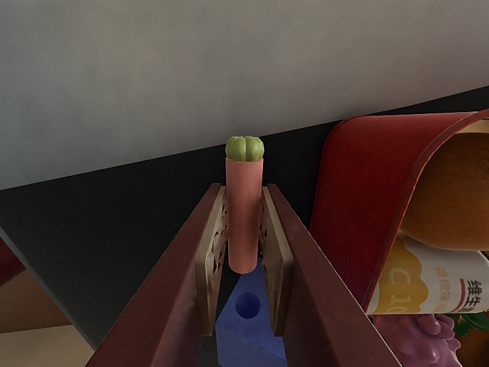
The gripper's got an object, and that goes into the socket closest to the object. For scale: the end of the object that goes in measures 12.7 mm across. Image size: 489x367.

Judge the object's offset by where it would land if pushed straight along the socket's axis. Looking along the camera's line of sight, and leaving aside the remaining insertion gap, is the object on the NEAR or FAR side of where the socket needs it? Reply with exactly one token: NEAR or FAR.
NEAR

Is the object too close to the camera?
Yes.

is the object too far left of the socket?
yes

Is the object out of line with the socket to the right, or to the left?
left

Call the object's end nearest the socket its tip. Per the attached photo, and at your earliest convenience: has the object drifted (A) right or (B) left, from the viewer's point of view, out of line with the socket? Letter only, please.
B
